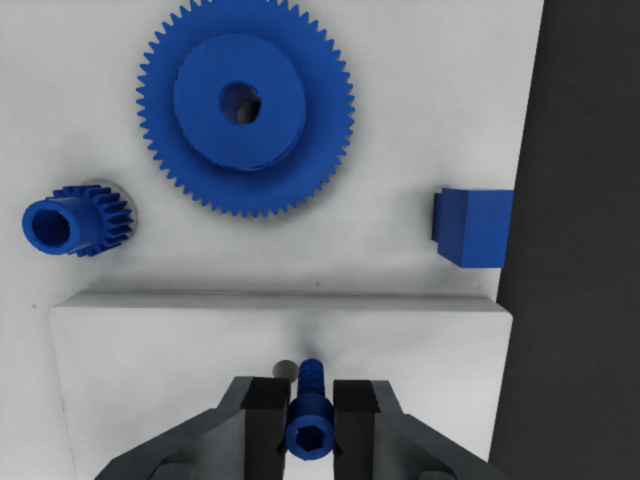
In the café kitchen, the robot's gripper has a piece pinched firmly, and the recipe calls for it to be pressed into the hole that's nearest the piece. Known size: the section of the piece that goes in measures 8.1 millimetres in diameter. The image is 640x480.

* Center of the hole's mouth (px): (285, 372)
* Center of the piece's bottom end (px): (311, 368)
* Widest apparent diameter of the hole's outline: 27 px
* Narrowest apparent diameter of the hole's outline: 24 px
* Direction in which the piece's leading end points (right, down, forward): [-0.02, -0.17, 0.99]
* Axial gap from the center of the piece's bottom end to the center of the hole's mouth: 0.0025 m
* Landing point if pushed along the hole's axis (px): (311, 364)

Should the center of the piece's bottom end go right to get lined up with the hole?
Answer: No

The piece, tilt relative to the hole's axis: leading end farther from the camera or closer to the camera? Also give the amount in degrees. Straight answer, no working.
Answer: 3 deg farther

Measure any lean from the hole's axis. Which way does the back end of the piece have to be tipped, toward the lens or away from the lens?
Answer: Away from the lens

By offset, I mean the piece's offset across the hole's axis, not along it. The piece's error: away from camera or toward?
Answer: Toward the camera.
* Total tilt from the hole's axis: 3 deg
